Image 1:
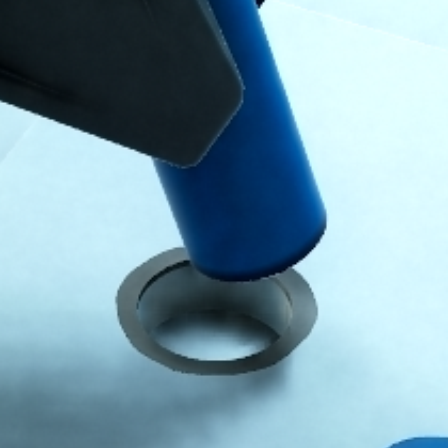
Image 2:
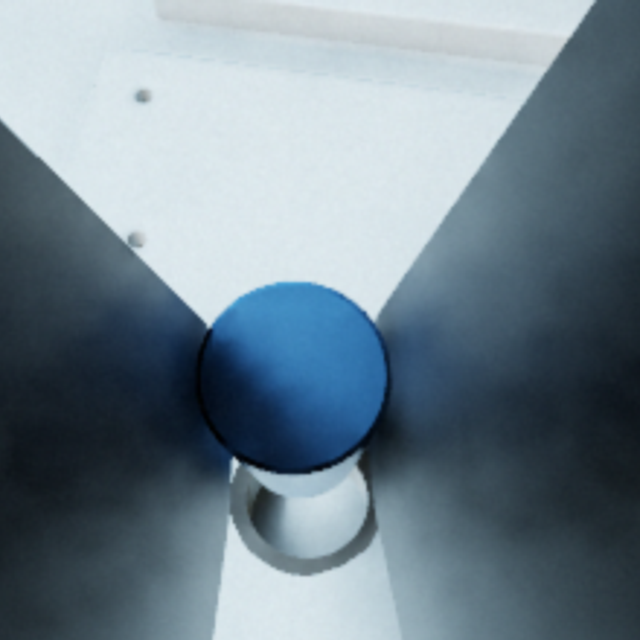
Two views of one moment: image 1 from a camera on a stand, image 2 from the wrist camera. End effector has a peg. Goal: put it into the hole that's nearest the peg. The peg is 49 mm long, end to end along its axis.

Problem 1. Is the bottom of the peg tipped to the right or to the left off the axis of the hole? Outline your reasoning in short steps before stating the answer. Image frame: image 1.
Bottom at (258, 236)
10 mm back along its center line: (233, 166)
If it were straight, that would be at (260, 165)
The difference has a component of 27.1 px to the left
At about 9.42 px/mm, that's 27.1 / 9.42 = 2.9 mm
Its rear end leans asin(2.9 / 10) = 17° that way, so its bottom points to the right
=> right
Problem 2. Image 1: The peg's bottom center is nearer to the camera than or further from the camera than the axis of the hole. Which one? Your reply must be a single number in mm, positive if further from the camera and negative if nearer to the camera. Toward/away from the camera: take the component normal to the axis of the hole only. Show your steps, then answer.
Image 1: bottom at (258, 236), hole at (214, 307)
Image 2: bottom at (300, 438), hole at (307, 498)
Let g be the gap along the axis, d the offset away from image 1's camera, and s the offset to the right in image 1
s ≈ 4.6 mm
In image 1 it looks 7.8 mm out along the axis: 0.74 g + 0.67 d - 0.01 s = 7.8
In image 2 it looks 0.1 mm across the axis (right is positive): -1.0 d - 0.08 s = 0.1
Solving: g = 11.0 mm, d = -0.5 mm
=> -0.5
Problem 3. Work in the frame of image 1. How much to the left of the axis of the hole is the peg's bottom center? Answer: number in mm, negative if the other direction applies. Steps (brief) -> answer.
Bottom at (258, 236), hole at (214, 307)
Gap along the axis ≈ 10.9 mm
Pushed straight in, it lands at (256, 311)
Its miss has a component of 41.5 px to the right
Scale that way ≈ 9.06 px/mm
Offset = 41.5 / 9.06 = 4.6 mm
=> -4.6
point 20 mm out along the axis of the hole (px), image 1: (217, 168)
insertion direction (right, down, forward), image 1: [-0.06, 0.74, 0.68]
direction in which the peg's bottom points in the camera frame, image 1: [0.23, 0.73, 0.65]
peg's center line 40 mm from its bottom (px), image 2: (294, 393)
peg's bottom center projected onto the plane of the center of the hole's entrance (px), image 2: (304, 467)
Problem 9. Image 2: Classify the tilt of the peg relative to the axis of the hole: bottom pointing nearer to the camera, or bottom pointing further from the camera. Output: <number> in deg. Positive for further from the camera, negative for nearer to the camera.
17
